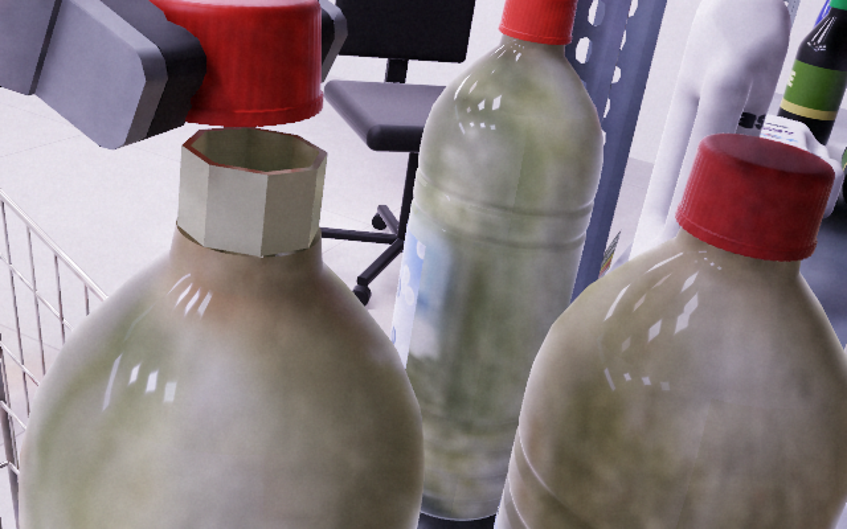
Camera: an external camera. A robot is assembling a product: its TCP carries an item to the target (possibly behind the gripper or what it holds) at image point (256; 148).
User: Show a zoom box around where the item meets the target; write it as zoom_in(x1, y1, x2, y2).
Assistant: zoom_in(60, 0, 350, 290)
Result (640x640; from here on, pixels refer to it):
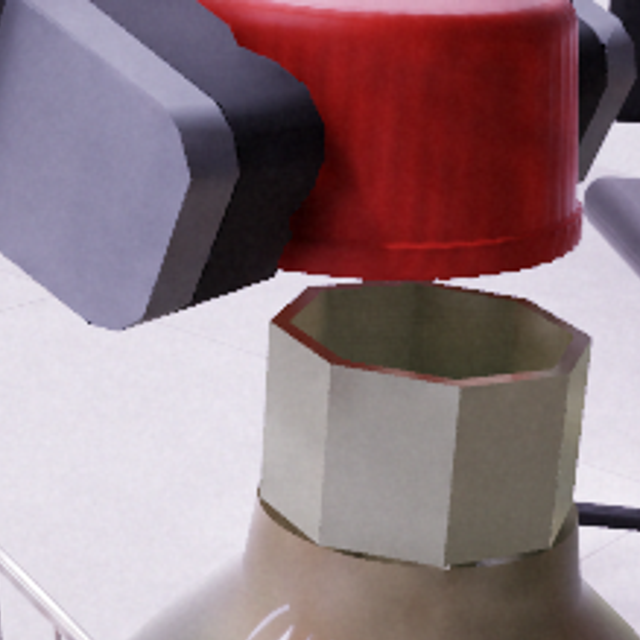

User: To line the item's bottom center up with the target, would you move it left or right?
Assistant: Right

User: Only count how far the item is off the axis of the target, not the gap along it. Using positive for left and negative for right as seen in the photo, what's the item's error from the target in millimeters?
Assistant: +4 mm

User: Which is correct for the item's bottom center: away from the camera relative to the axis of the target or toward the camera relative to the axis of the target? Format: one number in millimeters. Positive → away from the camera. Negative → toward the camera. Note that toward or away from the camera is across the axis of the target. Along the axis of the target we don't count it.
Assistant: 5

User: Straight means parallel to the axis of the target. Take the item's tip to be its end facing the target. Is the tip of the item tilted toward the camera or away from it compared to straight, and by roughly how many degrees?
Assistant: Toward the camera, 2°

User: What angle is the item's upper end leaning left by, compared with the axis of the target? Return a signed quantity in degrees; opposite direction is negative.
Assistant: 4

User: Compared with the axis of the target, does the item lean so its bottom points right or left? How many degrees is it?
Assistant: Right, 4°
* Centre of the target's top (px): (433, 328)
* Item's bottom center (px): (387, 229)
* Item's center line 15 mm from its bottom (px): (386, 38)
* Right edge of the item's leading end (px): (582, 236)
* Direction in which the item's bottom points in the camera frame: [-0.07, 0.92, 0.39]
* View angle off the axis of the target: 71°
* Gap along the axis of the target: 6 mm
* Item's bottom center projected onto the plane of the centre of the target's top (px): (382, 302)
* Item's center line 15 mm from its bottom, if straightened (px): (400, 41)
